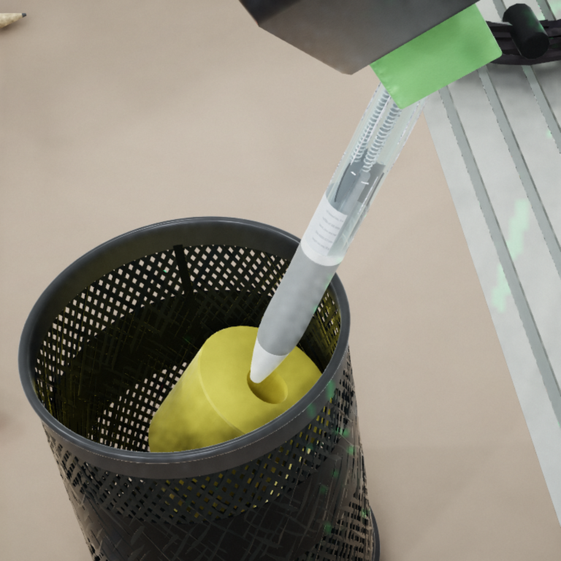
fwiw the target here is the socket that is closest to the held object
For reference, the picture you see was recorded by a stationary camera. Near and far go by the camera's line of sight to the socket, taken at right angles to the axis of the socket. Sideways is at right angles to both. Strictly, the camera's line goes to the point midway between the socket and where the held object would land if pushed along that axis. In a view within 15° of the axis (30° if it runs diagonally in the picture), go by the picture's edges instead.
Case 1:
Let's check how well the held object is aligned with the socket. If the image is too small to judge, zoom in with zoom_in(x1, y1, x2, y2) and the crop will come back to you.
zoom_in(150, 270, 390, 510)
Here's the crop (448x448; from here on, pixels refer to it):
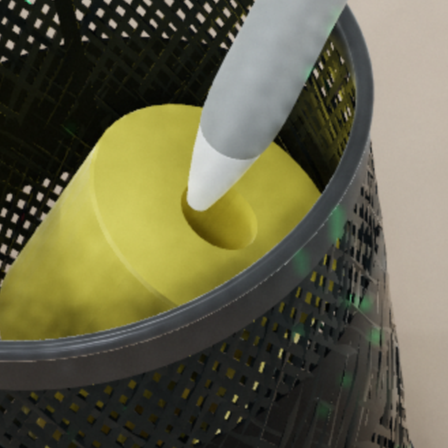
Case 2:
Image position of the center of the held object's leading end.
(198,202)
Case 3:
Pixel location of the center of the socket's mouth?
(219,214)
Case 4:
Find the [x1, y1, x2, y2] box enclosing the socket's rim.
[180, 179, 257, 249]
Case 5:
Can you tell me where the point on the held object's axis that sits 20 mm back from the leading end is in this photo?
(244,111)
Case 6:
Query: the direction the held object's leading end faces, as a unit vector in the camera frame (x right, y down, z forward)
[-0.32, 0.64, 0.70]
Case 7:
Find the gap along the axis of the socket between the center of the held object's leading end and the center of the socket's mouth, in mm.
7
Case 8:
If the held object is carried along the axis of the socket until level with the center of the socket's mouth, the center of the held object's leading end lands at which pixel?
(174,233)
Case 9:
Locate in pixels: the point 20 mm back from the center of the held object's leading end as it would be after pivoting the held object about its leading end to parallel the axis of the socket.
(265,113)
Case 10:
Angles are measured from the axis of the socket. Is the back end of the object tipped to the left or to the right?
left
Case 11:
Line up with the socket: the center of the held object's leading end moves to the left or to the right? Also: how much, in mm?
3 mm right
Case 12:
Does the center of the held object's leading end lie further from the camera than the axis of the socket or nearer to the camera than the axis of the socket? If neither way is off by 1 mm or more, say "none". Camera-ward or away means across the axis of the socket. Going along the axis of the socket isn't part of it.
nearer
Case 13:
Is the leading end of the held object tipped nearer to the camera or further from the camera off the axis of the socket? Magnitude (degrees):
6° further
